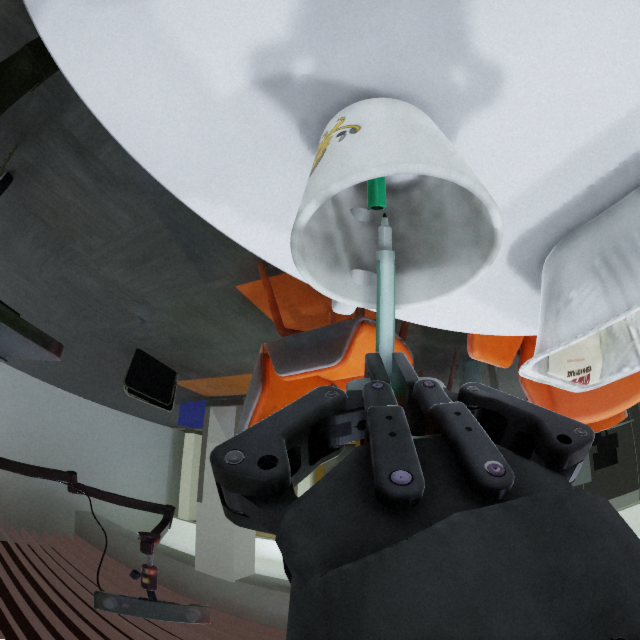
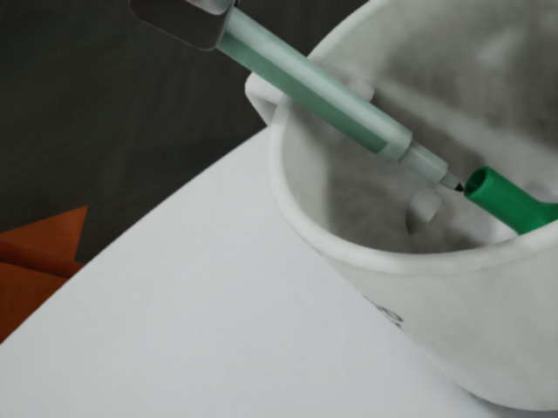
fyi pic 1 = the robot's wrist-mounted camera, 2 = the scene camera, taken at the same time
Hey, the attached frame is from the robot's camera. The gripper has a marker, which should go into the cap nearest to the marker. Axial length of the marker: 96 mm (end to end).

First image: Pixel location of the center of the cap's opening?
(377, 207)
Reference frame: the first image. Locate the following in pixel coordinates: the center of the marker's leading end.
(384, 212)
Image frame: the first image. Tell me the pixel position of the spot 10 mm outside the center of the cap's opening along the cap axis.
(377, 225)
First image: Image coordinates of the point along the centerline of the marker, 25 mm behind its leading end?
(385, 258)
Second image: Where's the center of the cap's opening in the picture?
(476, 181)
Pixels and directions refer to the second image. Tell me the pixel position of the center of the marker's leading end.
(463, 190)
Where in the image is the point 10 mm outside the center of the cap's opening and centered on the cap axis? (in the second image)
(447, 161)
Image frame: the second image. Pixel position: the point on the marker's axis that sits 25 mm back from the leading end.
(388, 139)
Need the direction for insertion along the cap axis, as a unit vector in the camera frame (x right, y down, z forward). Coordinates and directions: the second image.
[0.82, 0.51, 0.27]
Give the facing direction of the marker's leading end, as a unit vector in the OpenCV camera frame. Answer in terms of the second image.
[0.82, 0.51, 0.27]
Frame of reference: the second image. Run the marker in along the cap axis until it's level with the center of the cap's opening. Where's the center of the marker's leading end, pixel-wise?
(469, 195)
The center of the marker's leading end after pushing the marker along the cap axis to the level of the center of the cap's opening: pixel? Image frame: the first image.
(384, 208)
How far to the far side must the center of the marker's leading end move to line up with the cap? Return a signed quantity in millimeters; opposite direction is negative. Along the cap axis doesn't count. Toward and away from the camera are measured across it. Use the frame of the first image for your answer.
-1.6
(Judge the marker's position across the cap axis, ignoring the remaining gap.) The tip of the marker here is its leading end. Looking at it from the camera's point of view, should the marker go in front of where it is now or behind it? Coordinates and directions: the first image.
front
